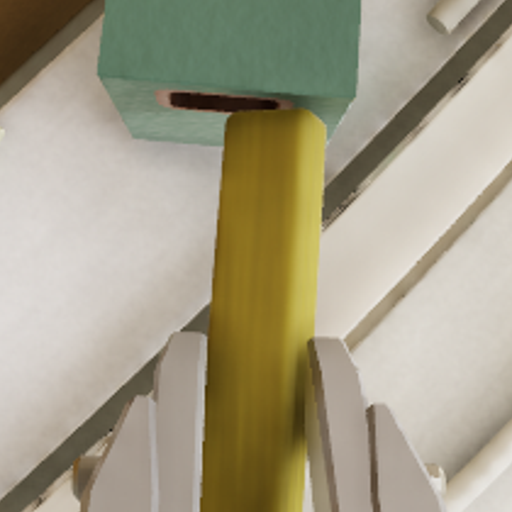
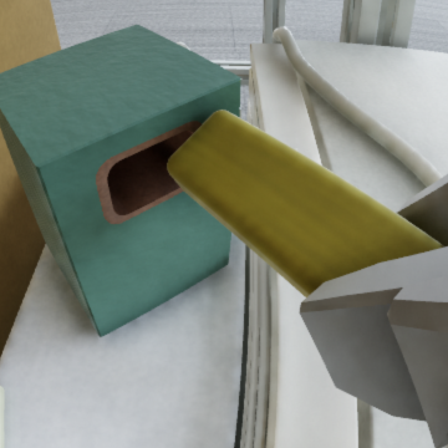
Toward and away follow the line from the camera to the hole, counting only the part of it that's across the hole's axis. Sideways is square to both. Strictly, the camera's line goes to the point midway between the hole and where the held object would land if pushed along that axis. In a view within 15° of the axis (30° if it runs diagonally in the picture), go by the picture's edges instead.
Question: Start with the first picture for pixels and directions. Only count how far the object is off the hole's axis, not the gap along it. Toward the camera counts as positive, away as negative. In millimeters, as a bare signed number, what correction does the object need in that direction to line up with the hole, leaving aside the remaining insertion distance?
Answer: -3.5
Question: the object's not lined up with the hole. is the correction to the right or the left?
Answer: to the left
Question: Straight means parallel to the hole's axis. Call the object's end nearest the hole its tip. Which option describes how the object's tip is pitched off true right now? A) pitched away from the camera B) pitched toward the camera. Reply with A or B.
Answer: A
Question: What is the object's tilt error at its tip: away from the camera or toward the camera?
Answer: The tip is off by 4.8° away from the camera.
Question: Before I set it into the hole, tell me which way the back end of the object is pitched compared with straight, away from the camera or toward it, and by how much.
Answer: Toward the camera by 4.8°
